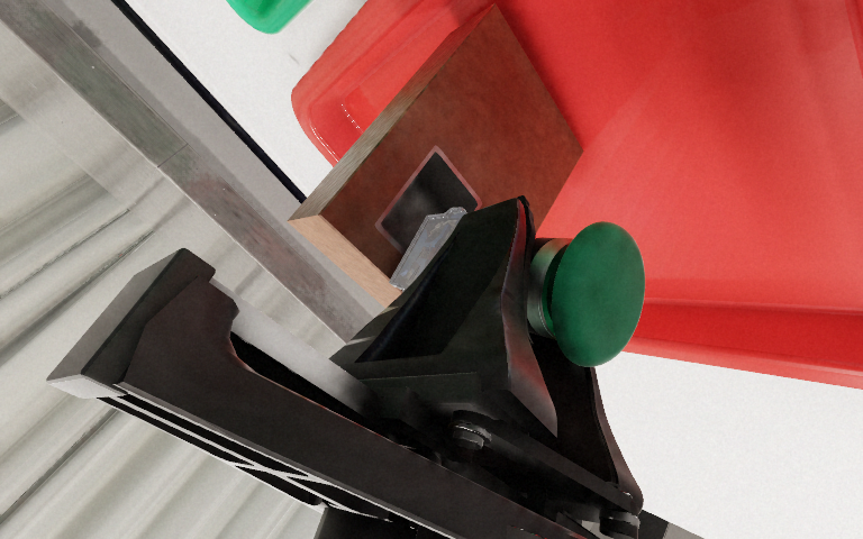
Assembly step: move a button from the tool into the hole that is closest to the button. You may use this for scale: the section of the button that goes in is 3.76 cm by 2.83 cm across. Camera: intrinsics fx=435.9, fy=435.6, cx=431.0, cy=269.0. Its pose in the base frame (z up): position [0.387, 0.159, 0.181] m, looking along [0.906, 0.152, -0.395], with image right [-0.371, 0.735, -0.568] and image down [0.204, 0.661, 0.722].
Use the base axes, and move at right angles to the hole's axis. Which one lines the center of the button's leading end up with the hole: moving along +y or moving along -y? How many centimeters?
1.3 cm -y
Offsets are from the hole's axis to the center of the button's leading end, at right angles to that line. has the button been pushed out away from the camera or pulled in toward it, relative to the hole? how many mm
pulled in toward the camera, 3 mm
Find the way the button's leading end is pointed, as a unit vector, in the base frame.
[0.92, -0.39, -0.04]
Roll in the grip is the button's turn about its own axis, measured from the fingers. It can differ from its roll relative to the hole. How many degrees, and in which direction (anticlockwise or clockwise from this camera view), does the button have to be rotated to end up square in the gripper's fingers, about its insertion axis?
6°, clockwise
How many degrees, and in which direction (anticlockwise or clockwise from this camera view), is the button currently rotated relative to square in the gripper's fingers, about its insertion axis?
6°, anticlockwise
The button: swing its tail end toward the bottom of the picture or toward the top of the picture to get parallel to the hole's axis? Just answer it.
Up
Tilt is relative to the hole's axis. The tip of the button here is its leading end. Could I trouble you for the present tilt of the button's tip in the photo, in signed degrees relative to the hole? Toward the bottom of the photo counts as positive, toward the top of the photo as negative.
-4°
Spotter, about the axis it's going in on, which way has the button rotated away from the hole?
Counterclockwise
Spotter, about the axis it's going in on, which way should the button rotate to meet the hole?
Clockwise
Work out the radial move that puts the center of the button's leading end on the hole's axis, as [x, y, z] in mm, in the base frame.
[-4.5, -13.1, -16.1]
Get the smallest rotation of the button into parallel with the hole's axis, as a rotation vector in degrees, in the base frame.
[-1, -2, 4]
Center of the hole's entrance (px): (433, 213)
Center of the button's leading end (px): (432, 267)
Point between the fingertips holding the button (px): (530, 237)
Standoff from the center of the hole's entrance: 0.2 cm
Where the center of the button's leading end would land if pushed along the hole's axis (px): (430, 267)
